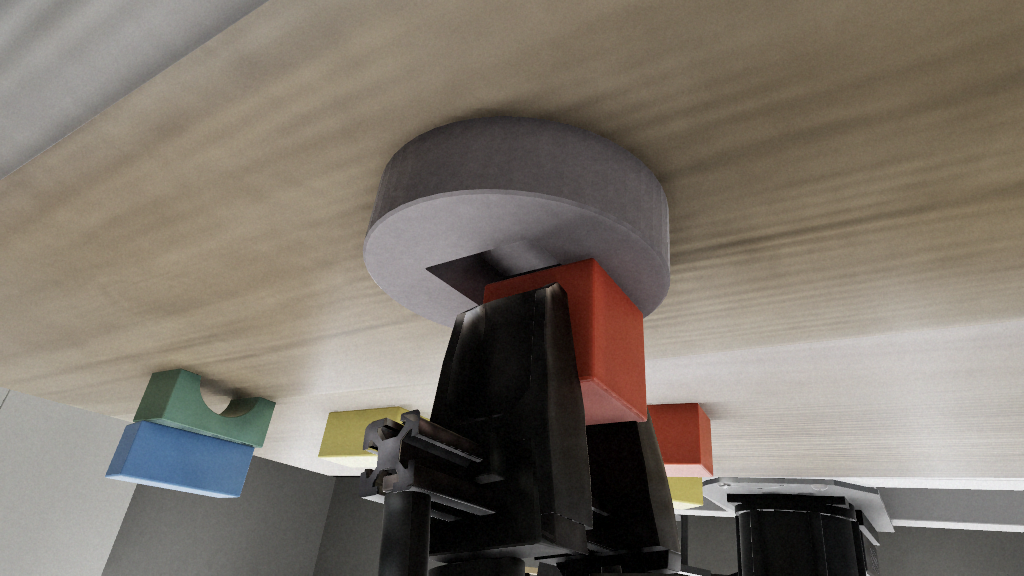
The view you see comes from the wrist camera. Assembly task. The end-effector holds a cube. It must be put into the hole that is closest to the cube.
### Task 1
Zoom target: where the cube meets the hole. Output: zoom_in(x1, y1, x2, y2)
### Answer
zoom_in(420, 50, 860, 490)
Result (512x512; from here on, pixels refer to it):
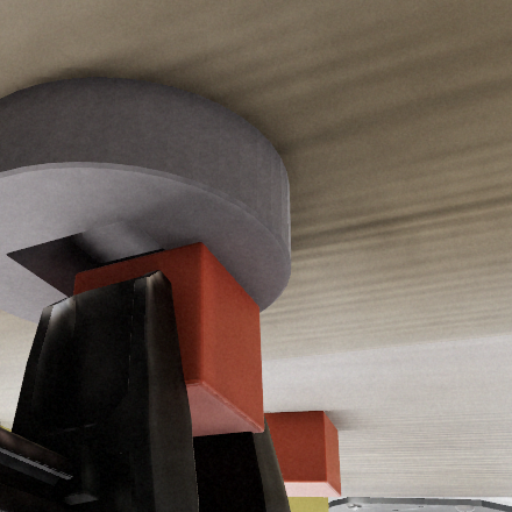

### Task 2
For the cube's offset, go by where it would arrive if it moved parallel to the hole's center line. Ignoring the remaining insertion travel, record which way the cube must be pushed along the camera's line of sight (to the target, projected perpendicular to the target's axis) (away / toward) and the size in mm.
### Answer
Toward, 3.4 mm

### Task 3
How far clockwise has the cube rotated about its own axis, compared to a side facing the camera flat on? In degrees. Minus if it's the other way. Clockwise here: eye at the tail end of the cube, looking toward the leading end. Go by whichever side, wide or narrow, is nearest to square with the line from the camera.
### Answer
-29

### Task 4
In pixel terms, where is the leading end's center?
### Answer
(169, 289)

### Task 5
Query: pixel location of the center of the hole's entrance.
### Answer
(109, 273)

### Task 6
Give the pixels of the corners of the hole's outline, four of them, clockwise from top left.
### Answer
(4, 253), (130, 218), (210, 291), (93, 314)

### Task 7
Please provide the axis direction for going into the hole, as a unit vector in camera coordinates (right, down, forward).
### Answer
[0.11, -0.88, 0.46]

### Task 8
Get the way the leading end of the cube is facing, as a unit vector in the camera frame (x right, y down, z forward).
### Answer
[0.07, -0.87, 0.49]

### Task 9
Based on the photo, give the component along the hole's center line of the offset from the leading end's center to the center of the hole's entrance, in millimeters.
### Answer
0.7 mm
